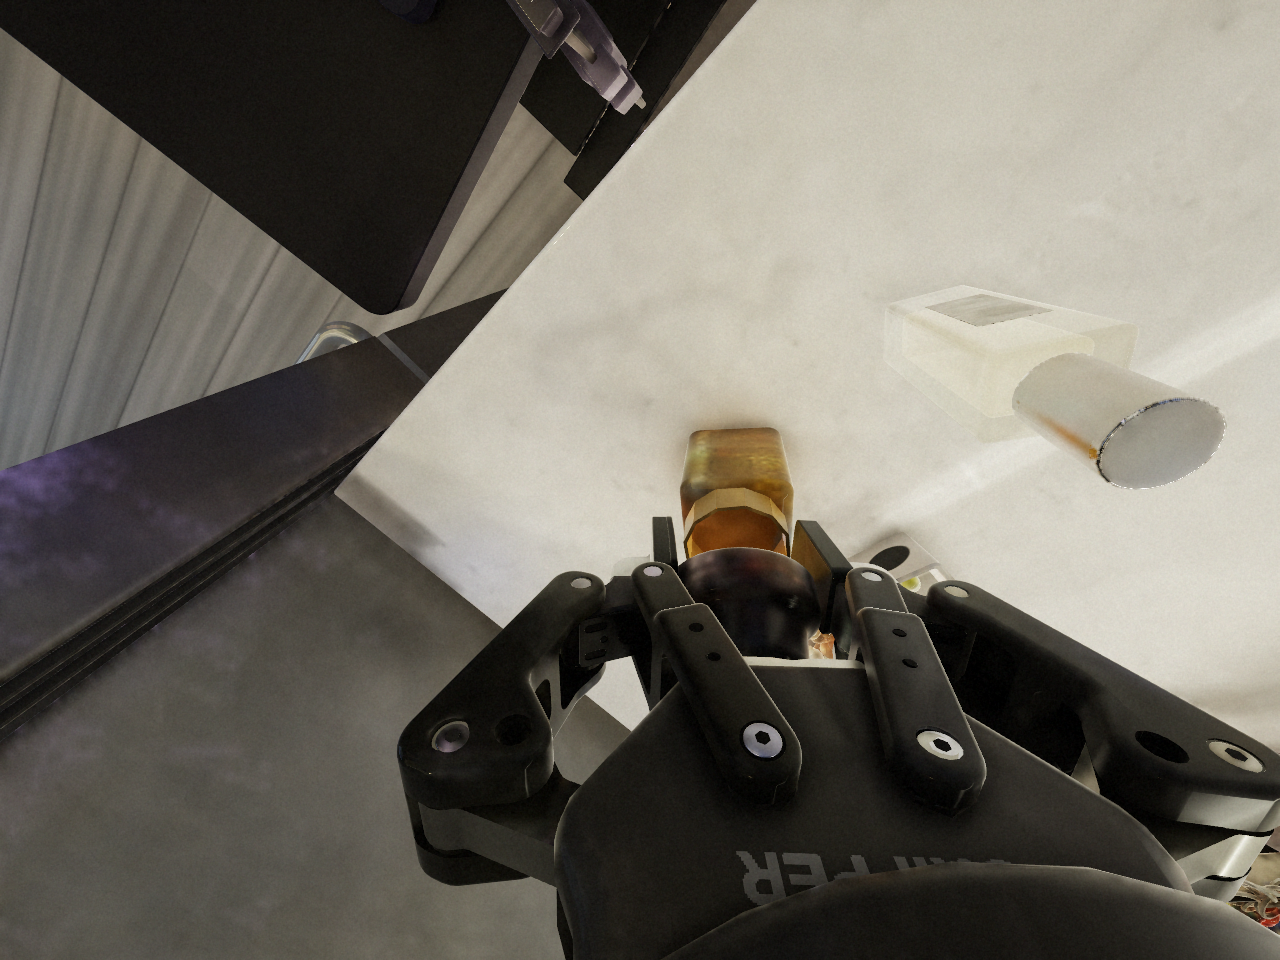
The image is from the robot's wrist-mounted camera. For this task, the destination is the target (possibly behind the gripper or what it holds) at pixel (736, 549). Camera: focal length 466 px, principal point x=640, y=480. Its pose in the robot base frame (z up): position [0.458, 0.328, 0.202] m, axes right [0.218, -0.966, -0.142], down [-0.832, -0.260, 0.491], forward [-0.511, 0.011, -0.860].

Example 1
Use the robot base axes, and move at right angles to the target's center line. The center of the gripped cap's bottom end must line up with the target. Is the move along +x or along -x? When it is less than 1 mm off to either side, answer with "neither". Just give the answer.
-x

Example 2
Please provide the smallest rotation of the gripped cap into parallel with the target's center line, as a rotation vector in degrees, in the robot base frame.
[-6, 14, 0]

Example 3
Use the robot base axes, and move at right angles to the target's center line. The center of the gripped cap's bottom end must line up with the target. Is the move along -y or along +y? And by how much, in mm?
1.0 mm -y

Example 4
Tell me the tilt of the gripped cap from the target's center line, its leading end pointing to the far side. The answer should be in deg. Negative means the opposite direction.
-15

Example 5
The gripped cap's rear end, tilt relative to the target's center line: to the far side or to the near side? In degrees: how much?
15 degrees to the far side

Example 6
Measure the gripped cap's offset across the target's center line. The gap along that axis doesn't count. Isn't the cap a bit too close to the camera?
Yes

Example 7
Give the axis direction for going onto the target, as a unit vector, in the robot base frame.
[0.00, 0.00, -1.00]
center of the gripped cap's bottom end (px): x=738, y=584
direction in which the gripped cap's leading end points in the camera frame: [0.09, -0.70, 0.71]
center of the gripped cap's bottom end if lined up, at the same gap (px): x=738, y=591
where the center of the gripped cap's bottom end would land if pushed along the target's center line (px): x=736, y=543
